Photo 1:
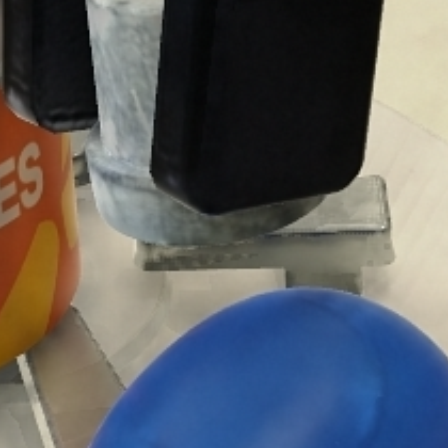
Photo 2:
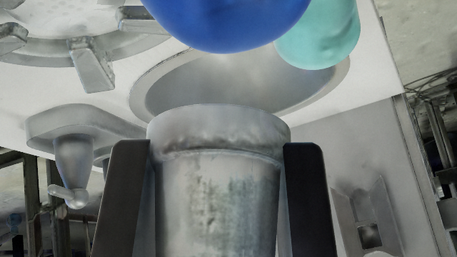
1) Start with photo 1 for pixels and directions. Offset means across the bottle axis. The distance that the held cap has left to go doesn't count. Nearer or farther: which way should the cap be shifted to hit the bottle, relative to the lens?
Nearer
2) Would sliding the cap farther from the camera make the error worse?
Yes
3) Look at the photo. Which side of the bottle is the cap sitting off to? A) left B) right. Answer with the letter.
A
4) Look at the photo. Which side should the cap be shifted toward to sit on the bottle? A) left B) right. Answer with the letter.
B
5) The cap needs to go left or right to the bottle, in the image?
Right
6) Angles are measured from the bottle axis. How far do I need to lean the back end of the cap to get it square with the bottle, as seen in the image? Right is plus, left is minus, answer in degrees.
4°
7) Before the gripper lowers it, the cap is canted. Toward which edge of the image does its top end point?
Left
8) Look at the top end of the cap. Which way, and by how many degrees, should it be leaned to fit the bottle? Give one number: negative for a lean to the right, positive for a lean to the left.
-4°
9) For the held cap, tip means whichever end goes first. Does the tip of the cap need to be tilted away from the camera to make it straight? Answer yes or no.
yes
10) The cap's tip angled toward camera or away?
toward
